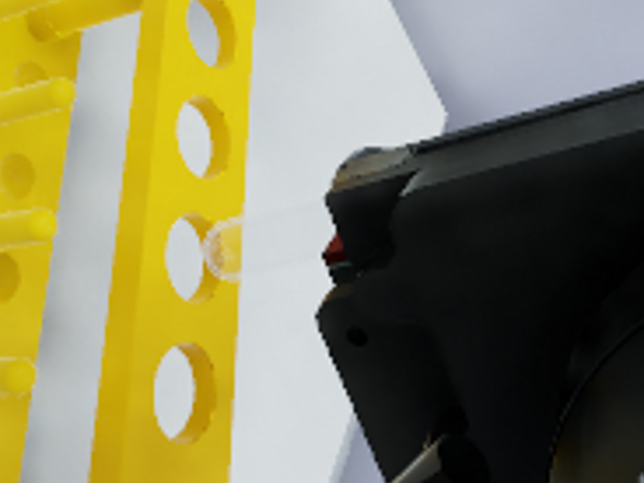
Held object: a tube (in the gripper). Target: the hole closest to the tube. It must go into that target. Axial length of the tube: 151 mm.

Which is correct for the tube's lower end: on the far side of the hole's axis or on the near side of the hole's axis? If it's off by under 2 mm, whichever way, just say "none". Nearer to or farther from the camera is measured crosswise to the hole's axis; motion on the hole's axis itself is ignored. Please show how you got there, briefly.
Leading end at (208, 255), hole at (196, 257)
Gap along the axis ≈ 3.8 mm
Pushed straight in, it lands at (197, 256)
Its miss has a component of 0.6 px to the far side
Scale that way ≈ 2.55 px/mm
Offset = 0.6 / 2.55 = 0.2 mm
Answer: none
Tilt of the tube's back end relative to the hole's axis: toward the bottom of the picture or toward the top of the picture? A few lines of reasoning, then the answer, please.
Leading end at (208, 255)
30 mm back along its center line: (311, 230)
If it were straight, that would be at (308, 245)
The difference has a component of 14.7 px toward the top of the picture
At about 4.39 px/mm, that's 14.7 / 4.39 = 3.3 mm
Its back end leans asin(3.3 / 30) = 6° that way, so its leading end points toward the bottom of the picture
Answer: up
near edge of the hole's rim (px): (167, 260)
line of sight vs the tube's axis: 56 degrees
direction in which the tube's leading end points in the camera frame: [-0.83, 0.31, 0.47]
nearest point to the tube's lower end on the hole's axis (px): (208, 255)
